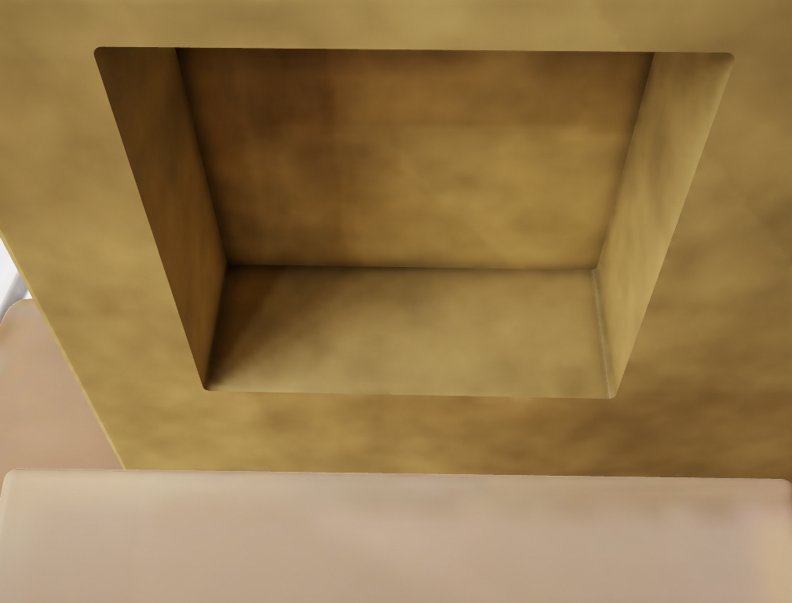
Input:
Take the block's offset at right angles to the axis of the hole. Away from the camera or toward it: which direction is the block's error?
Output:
Away from the camera.
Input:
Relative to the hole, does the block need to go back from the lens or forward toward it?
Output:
Forward toward the lens, 3.9 mm.
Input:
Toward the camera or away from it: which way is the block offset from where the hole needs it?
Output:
Away
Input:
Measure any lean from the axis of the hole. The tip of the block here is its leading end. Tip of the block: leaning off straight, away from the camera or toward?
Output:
Toward
